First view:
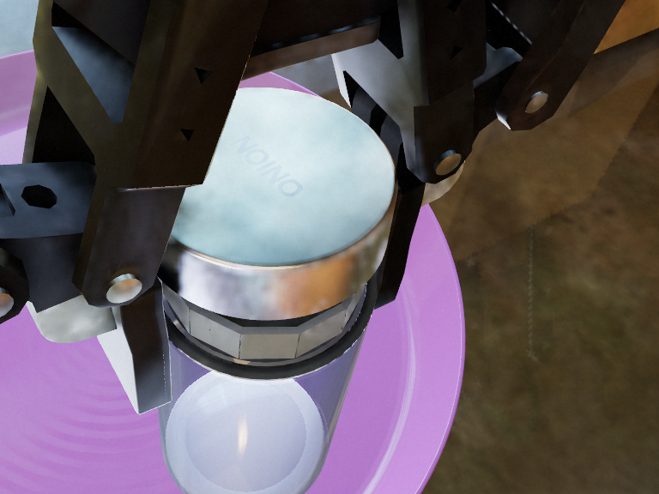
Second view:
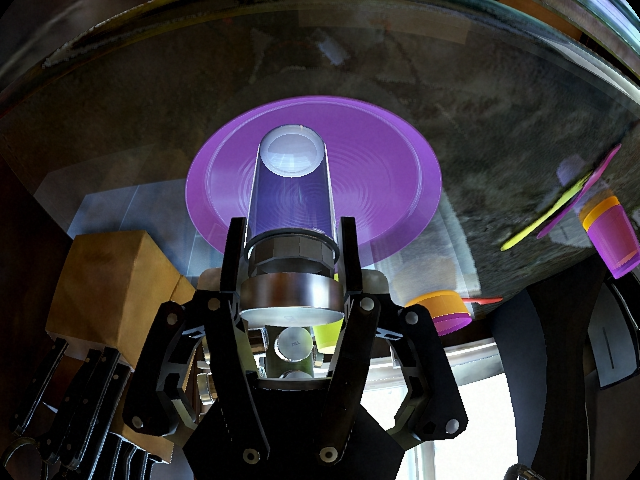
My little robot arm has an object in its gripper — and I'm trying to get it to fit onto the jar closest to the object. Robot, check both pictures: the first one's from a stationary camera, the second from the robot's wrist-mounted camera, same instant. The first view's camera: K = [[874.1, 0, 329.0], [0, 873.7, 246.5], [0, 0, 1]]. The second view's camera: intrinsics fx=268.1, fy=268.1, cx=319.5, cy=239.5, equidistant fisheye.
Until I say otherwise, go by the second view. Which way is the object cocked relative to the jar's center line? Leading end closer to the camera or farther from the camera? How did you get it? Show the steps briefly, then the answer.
If it were straight, the object would be seen about 66° from end-on
It's seen about 73° from end-on
Its rear end leans 73 - 66 = 7° farther from the camera, so its leading end points closer to the camera
Answer: Closer
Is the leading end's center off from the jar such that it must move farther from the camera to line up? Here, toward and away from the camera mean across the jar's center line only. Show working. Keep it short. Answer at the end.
The second view: leading end at x=292, y=290, jar at x=291, y=278
The first view: leading end at x=264, y=220, jar at x=266, y=244
Let g be the gap along the axis, d the offset away from the second view's camera, and s the offset to the right in the second view
s ≈ 0.0 mm
In the second view it looks 5.1 mm out along the axis: 0.9 g + 0.44 d = 5.1
In the first view it looks -0.8 mm across the axis (right is positive): -0.52 d - 0.86 s = -0.8
Solving: g = 4.9 mm, d = 1.5 mm
Answer: No
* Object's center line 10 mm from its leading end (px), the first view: x=266, y=179
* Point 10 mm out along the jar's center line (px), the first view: x=270, y=210
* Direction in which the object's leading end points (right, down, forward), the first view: [-0.09, 0.66, 0.74]
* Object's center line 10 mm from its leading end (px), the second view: x=291, y=313
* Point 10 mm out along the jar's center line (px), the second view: x=292, y=299
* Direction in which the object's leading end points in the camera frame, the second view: [-0.03, -0.89, 0.46]
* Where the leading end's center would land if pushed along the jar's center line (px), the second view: x=291, y=279
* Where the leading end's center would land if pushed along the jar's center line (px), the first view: x=262, y=237
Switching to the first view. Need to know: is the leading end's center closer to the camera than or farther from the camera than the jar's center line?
Farther
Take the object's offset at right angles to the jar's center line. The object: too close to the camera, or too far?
Too far
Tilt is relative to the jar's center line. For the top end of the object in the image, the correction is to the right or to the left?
right
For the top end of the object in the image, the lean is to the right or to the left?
left
